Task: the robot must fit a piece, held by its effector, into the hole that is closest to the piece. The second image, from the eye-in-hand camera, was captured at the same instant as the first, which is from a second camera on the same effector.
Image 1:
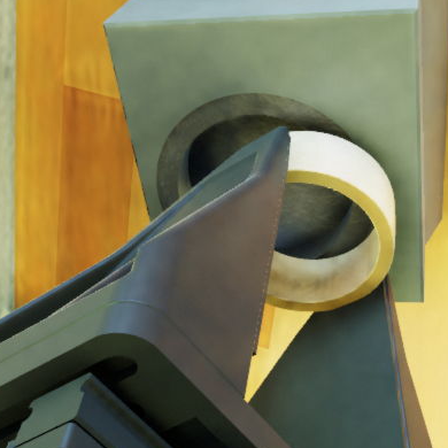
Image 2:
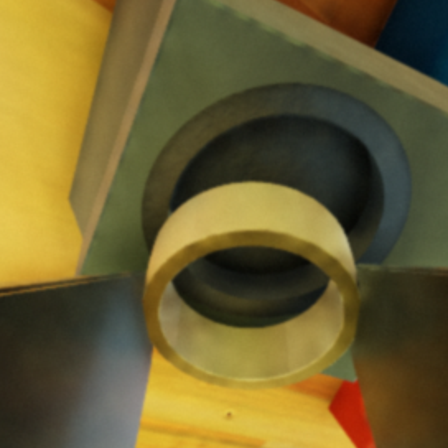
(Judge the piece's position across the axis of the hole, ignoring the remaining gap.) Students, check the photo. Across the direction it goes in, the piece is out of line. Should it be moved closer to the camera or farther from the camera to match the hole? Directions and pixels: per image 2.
Closer
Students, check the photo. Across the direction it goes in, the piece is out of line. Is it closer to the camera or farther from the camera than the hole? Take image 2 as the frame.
Farther
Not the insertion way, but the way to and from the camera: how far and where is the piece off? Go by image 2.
8.3 mm too far from the camera
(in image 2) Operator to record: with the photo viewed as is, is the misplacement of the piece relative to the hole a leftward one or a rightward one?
Leftward
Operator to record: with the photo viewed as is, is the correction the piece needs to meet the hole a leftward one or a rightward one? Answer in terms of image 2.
Rightward
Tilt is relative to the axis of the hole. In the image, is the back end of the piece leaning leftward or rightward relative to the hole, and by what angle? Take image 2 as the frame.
Leftward, 6°
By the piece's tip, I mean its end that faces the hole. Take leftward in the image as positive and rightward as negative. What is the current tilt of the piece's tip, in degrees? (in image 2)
-6°
